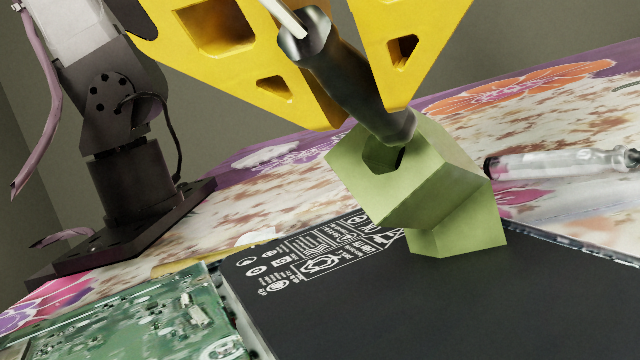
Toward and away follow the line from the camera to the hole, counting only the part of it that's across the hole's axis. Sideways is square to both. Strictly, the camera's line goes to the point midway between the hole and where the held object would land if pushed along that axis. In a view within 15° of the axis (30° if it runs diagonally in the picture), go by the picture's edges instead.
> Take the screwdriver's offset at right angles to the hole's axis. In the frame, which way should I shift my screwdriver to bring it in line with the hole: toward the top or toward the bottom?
bottom
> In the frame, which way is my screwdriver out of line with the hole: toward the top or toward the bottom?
top
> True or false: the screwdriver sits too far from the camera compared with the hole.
False
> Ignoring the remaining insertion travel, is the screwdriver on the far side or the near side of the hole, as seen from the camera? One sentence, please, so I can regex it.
It is on the near side.
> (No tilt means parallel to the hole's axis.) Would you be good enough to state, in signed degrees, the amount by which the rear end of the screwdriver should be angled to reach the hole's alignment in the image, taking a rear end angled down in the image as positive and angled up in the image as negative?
+8°
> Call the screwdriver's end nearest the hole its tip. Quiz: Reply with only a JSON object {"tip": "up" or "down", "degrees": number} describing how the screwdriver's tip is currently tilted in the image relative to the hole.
{"tip": "down", "degrees": 8}
